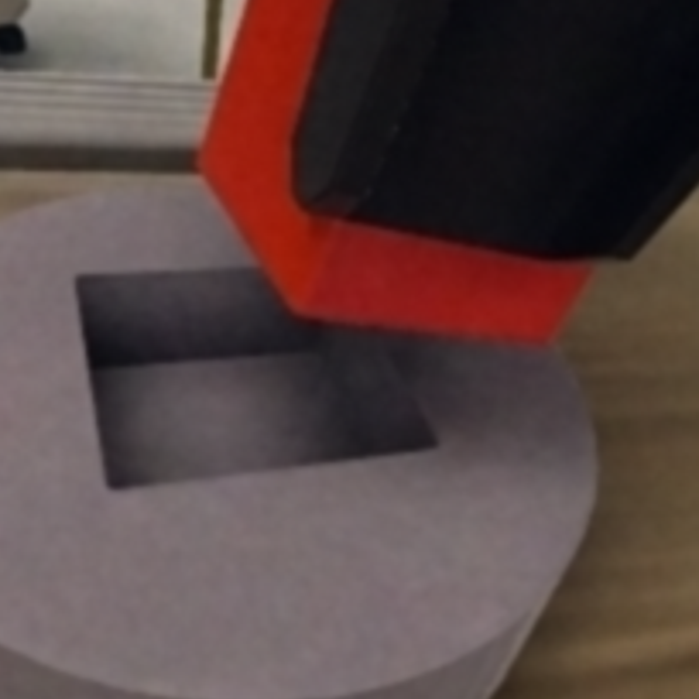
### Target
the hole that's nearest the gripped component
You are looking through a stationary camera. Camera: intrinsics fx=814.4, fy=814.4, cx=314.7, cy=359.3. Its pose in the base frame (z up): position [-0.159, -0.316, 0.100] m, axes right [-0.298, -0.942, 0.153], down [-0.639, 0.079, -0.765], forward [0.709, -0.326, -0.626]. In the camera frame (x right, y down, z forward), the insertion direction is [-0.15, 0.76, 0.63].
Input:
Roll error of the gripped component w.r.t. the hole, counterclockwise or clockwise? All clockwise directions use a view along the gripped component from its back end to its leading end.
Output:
counterclockwise

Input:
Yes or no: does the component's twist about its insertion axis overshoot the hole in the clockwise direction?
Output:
No

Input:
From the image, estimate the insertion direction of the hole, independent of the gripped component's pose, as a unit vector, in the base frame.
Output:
[0.00, 0.00, -1.00]

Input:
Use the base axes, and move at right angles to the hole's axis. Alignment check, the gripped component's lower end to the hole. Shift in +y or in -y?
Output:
+y

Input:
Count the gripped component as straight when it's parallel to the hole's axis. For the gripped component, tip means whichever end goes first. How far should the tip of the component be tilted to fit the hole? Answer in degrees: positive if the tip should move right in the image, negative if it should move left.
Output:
+11°

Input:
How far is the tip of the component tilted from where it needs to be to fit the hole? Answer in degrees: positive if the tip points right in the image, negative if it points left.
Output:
-11°

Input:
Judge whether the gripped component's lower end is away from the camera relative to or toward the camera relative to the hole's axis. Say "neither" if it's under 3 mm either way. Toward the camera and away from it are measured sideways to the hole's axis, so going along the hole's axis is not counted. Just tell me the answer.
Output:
away

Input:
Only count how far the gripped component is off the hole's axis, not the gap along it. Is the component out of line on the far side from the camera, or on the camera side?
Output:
On the far side from the camera, 7 mm.

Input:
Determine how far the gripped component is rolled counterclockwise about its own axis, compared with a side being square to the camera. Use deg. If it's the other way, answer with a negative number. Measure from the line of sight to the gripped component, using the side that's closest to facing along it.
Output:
36

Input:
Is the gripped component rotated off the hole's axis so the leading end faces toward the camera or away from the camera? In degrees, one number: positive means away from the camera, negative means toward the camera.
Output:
-10

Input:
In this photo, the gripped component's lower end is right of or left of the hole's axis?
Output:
right

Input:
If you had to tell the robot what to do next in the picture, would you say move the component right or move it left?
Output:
I'd say move it left.

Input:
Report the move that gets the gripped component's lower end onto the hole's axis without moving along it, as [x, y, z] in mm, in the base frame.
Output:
[-2.6, 12.2, 0.0]

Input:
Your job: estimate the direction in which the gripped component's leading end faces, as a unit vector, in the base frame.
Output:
[-0.08, 0.24, -0.97]

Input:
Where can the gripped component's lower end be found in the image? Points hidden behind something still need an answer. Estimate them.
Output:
(364, 254)

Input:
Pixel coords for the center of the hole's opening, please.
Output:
(244, 355)

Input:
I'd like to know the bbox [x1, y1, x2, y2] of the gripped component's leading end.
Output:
[192, 166, 550, 349]

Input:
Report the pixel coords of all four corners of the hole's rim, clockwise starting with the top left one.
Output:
(73, 274), (336, 263), (442, 448), (107, 491)

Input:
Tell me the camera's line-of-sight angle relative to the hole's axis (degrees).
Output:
51°

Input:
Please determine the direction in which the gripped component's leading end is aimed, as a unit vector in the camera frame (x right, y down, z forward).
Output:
[-0.35, 0.81, 0.47]

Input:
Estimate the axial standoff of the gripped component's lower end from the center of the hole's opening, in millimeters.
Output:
10 mm

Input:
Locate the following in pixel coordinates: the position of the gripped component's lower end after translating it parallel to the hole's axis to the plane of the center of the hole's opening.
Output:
(347, 331)

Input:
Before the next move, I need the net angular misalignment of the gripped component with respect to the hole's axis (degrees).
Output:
15°
